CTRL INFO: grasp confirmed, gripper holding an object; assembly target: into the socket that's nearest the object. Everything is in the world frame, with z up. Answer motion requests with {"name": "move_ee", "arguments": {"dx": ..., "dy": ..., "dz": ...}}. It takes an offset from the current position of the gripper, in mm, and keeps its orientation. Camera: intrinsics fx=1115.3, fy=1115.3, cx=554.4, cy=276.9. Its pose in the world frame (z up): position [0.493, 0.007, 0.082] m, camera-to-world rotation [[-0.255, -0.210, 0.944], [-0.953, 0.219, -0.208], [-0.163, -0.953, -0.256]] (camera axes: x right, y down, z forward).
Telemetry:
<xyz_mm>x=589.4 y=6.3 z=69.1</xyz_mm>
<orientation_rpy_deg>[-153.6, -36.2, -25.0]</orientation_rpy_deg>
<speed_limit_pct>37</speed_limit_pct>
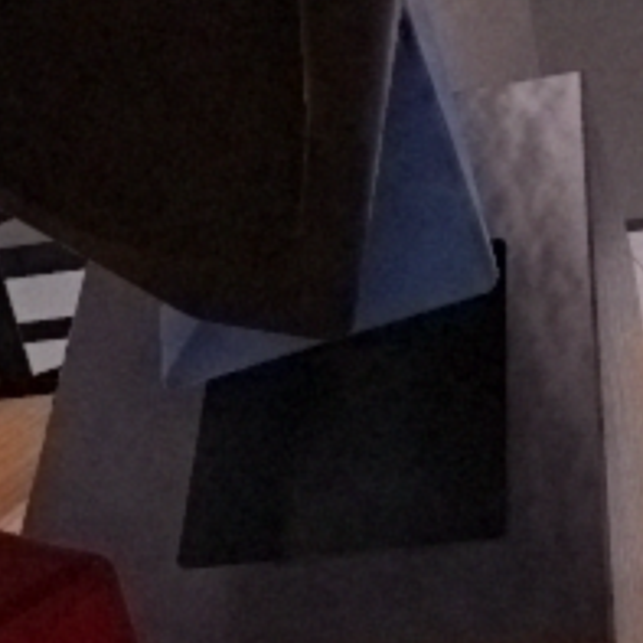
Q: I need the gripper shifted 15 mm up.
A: {"name": "move_ee", "arguments": {"dx": 0.0, "dy": 0.0, "dz": 15.0}}

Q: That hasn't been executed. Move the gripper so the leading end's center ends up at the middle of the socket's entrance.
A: {"name": "move_ee", "arguments": {"dx": 0.5, "dy": 0.7, "dz": -17.4}}
